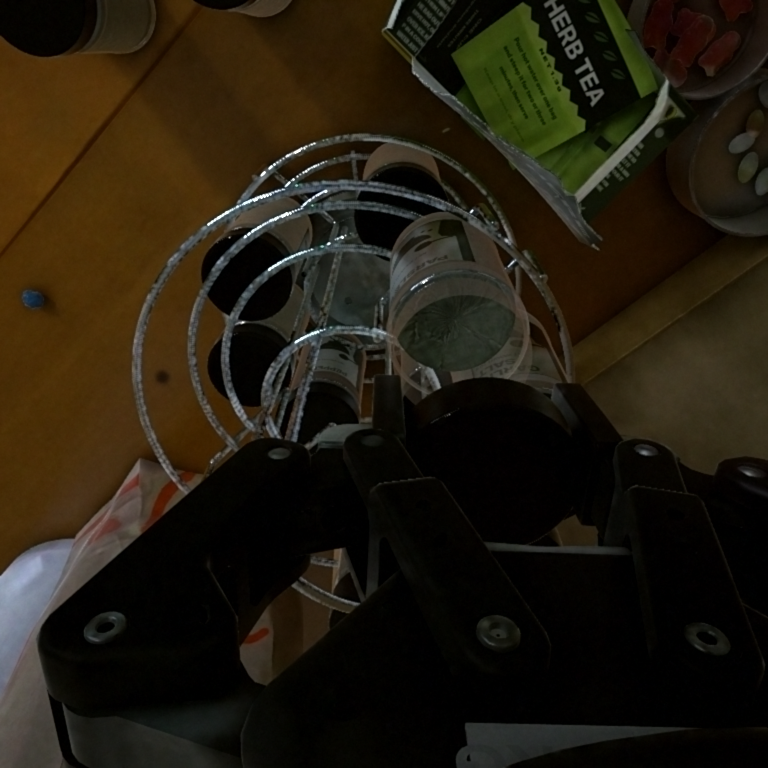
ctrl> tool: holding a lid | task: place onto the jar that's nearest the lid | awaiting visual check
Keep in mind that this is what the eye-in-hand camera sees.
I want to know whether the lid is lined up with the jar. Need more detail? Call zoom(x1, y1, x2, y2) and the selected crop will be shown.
zoom(220, 180, 660, 620)
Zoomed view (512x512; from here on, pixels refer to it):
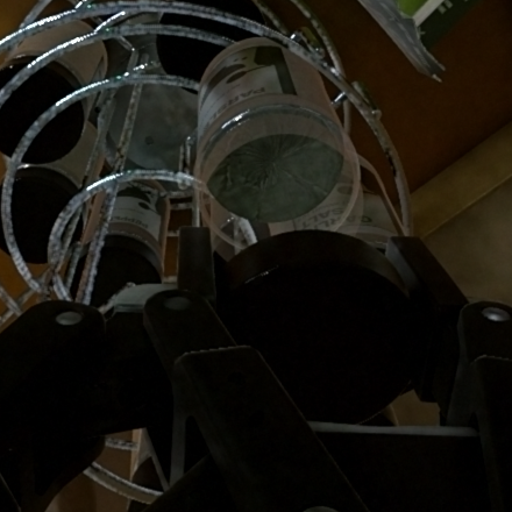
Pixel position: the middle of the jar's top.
(277, 185)
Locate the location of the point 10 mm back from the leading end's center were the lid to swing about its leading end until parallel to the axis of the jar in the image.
(309, 347)
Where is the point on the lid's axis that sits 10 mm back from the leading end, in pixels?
(309, 347)
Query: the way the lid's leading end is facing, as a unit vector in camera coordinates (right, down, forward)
[0.02, -0.49, 0.87]
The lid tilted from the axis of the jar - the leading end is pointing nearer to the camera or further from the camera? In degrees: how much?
1 degree nearer
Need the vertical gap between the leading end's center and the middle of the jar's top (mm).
45
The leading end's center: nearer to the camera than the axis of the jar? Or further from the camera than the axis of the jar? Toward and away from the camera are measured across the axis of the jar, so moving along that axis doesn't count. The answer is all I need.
further
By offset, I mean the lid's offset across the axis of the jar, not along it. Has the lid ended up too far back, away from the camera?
Yes
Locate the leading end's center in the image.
(304, 318)
